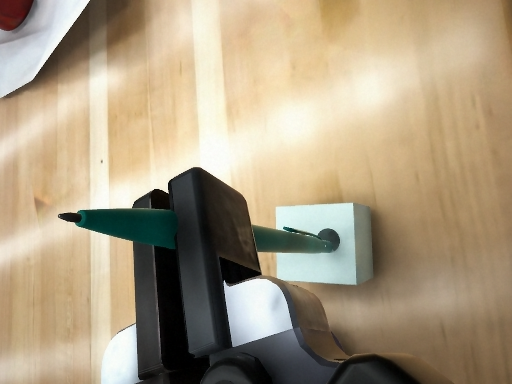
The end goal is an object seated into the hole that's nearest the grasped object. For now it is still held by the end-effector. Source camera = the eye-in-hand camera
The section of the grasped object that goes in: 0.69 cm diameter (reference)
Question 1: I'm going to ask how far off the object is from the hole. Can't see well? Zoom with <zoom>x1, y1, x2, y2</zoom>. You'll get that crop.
<zoom>260, 210, 360, 310</zoom>
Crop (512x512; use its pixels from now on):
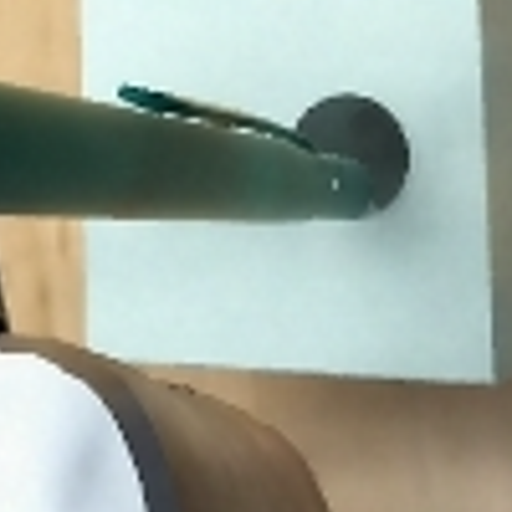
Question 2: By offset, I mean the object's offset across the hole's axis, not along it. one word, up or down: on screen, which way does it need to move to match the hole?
up
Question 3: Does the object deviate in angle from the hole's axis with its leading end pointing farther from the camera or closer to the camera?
Farther
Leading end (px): [345, 189]
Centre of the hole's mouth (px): [348, 156]
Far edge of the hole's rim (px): [288, 161]
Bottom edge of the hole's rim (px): [355, 220]
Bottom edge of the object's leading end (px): [348, 220]
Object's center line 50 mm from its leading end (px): [164, 165]
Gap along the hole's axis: 1.8 mm
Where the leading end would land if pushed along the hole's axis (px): [351, 188]
